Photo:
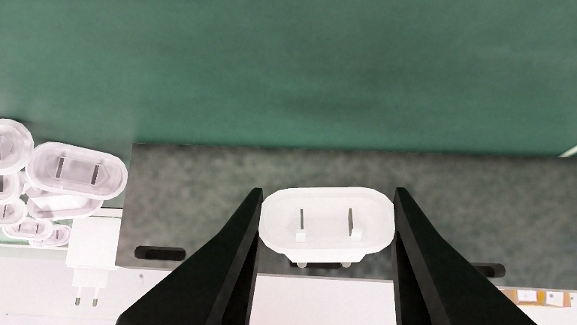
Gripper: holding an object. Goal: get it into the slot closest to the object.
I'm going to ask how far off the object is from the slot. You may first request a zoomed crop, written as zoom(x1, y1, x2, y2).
zoom(250, 160, 390, 300)
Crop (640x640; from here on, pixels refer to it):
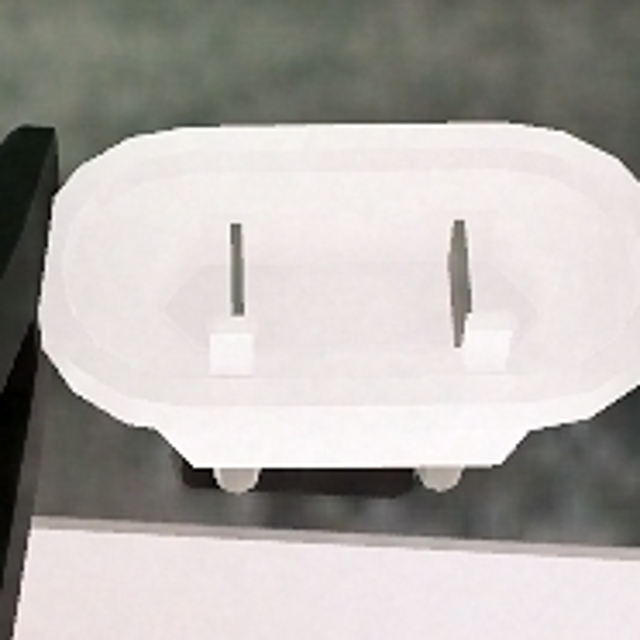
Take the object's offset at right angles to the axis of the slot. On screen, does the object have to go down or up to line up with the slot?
Up
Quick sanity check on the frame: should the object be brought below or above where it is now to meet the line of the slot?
Above
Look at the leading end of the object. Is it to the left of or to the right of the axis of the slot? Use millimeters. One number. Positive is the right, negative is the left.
4.0
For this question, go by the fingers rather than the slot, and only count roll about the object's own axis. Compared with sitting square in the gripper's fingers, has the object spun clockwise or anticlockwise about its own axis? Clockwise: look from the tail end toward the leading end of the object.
anticlockwise
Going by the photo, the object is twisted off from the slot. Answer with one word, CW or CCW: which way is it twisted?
CCW
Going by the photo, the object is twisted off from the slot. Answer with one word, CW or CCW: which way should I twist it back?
CW
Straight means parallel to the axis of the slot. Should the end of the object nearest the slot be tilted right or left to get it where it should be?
right
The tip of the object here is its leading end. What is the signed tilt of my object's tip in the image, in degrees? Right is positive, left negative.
-2°
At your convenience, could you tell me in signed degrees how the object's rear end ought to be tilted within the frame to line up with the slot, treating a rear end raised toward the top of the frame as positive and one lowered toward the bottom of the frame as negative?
-19°
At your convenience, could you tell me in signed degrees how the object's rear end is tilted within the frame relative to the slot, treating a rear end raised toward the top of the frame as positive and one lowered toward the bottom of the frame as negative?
+19°
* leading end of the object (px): (337, 478)
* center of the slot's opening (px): (294, 461)
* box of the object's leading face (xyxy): [218, 455, 458, 500]
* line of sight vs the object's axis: 24 deg
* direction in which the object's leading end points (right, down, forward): [0.03, 0.58, 0.82]
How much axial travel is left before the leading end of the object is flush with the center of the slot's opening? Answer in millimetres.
Unclear when looking along the axis: about 0 to 22 mm. A side view would settle it.
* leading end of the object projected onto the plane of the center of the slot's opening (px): (338, 490)
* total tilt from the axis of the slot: 19 deg
